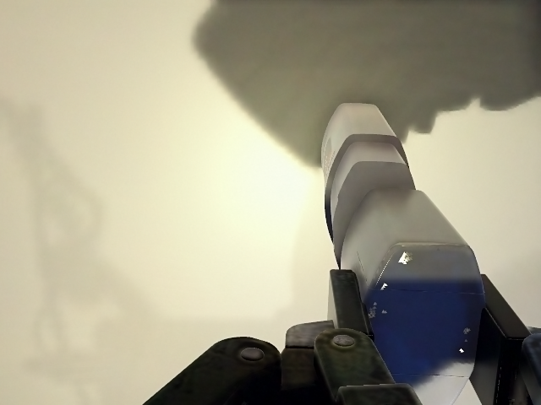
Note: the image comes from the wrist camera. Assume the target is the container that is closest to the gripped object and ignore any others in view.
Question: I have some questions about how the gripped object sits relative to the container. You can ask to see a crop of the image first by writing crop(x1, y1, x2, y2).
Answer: crop(211, 75, 541, 405)
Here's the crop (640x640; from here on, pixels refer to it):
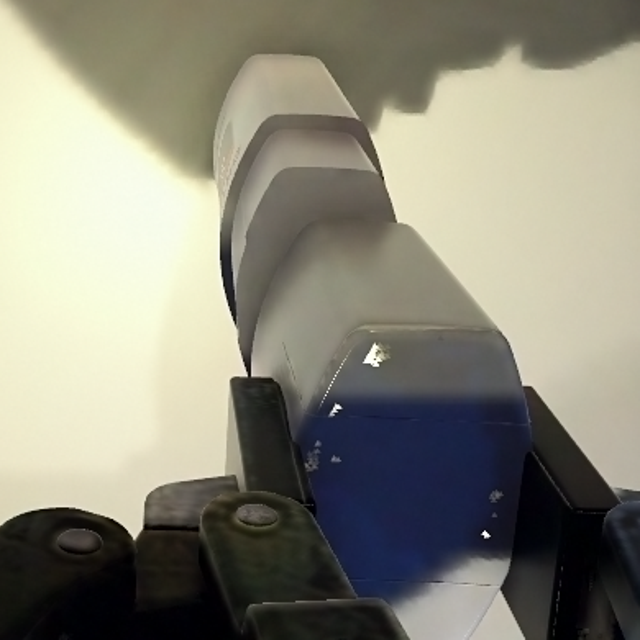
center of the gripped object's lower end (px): [346, 359]
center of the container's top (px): [317, 292]
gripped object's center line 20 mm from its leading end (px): [370, 415]
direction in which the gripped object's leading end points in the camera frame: [0.01, -0.31, 0.95]
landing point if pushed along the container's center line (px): [344, 354]
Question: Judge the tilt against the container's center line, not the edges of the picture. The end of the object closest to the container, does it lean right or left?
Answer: It leans left.
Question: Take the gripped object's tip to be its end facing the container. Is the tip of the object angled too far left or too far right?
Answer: Too far left
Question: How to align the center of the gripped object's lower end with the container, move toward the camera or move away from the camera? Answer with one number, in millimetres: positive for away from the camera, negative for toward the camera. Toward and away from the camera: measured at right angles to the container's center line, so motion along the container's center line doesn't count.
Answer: -11
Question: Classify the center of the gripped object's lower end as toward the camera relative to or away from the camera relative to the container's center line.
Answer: away
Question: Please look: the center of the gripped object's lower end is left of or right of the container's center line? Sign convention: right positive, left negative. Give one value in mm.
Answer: 1
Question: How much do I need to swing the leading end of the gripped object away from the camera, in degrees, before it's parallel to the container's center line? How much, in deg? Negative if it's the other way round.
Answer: 1
